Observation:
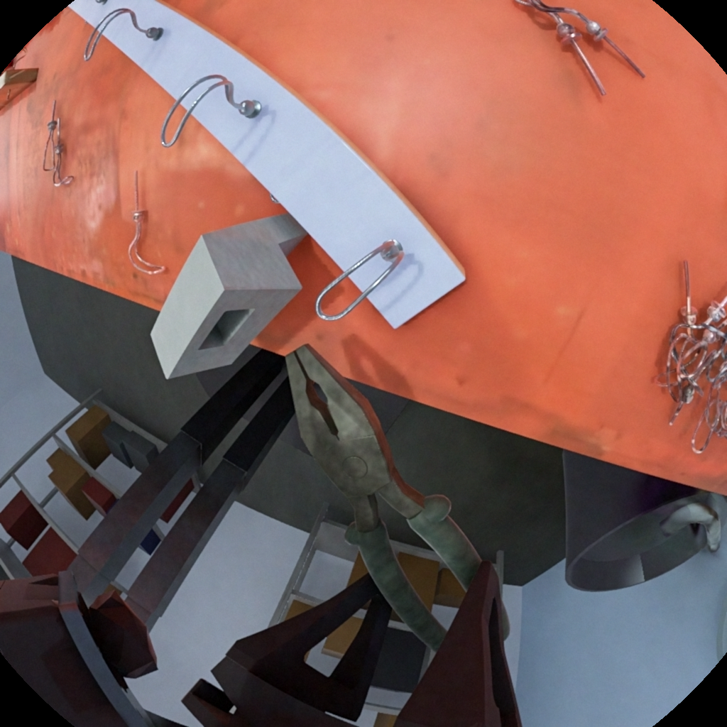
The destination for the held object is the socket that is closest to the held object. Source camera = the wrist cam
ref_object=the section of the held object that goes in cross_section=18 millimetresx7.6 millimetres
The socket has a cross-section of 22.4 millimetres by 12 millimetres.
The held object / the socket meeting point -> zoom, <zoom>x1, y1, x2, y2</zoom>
<zoom>120, 230, 420, 530</zoom>
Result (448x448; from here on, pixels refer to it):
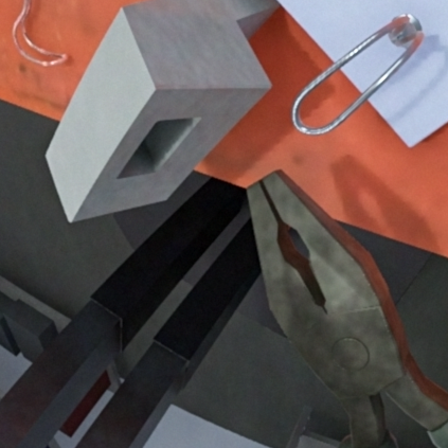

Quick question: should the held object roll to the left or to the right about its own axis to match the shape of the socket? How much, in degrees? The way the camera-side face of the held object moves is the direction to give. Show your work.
Across its leading end, its midline runs from (248, 186) to (279, 168)
Matched to the socket, that would run from (251, 185) to (276, 169)
So it's rolled about 17° to the right
=> left, 17°

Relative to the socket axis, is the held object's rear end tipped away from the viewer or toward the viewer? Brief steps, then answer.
If it were straight, the held object would be seen about 75° from end-on
It's seen about 85° from end-on
Its rear end leans 85 - 75 = 10° away from the viewer, so its leading end points toward the viewer
=> away

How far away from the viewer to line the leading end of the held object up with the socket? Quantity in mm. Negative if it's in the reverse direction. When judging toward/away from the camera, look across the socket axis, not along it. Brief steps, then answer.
Leading end at (263, 177), socket at (156, 149)
Gap along the axis ≈ 15.2 mm
Pushed straight in, it lands at (234, 123)
Its miss has a component of 12.3 px away from the viewer
Scale that way ≈ 1.73 px/mm
Offset = 12.3 / 1.73 = 7.1 mm
=> -7.1

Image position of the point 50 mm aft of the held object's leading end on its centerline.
(367, 364)

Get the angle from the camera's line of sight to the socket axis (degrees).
66°

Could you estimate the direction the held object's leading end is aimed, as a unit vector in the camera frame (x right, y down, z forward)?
[-0.47, -0.88, -0.05]

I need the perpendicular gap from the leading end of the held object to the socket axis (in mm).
19.9 mm
